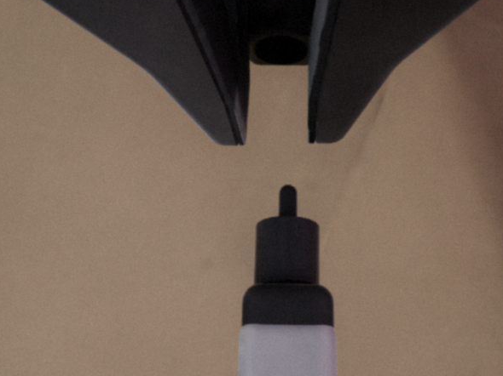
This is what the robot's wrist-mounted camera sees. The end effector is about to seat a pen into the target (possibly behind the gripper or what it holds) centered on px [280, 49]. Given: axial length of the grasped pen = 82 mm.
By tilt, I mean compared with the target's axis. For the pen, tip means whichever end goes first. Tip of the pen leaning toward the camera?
No
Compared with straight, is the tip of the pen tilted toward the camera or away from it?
The tip is tilted 10° away from the camera.
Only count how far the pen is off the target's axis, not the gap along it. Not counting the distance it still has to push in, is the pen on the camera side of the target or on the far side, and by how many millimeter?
On the camera side, 3.4 mm.
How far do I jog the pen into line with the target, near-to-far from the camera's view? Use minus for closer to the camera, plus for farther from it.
+3.4 mm
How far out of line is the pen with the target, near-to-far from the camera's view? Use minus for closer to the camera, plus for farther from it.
-3.4 mm
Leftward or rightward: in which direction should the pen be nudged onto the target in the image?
Leftward
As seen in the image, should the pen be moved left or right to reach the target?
Left
